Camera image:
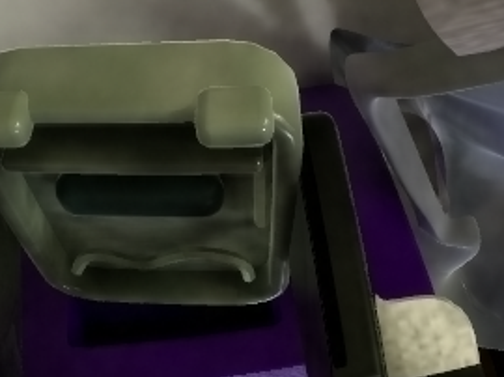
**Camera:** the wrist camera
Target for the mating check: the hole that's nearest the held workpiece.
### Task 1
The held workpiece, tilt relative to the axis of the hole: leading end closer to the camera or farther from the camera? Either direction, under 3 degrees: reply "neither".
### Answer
Farther
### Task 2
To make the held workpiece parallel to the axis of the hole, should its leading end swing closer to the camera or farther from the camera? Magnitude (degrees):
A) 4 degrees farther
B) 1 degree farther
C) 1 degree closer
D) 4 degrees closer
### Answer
D
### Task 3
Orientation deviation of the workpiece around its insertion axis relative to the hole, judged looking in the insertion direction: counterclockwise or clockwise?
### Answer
clockwise
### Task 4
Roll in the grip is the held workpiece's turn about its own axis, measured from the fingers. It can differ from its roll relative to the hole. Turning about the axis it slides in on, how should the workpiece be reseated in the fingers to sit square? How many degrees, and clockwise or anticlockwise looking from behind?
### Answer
9 degrees anticlockwise
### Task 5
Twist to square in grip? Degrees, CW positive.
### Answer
-9°
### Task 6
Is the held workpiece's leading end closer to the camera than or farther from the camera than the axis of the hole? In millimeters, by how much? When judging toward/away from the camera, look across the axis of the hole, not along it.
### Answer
0 mm
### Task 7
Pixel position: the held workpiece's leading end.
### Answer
(172, 280)
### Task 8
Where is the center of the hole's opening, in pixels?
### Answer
(171, 312)
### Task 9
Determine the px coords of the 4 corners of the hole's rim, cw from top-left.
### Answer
(67, 296), (273, 272), (283, 323), (66, 347)
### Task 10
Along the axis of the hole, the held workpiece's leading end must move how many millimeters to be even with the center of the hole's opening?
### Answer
14 mm
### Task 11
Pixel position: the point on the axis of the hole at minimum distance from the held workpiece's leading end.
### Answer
(163, 280)
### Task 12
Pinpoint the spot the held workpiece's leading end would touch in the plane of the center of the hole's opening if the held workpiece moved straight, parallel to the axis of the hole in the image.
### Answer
(179, 312)
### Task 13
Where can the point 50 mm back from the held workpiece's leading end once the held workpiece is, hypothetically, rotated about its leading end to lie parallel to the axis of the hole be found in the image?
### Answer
(129, 87)
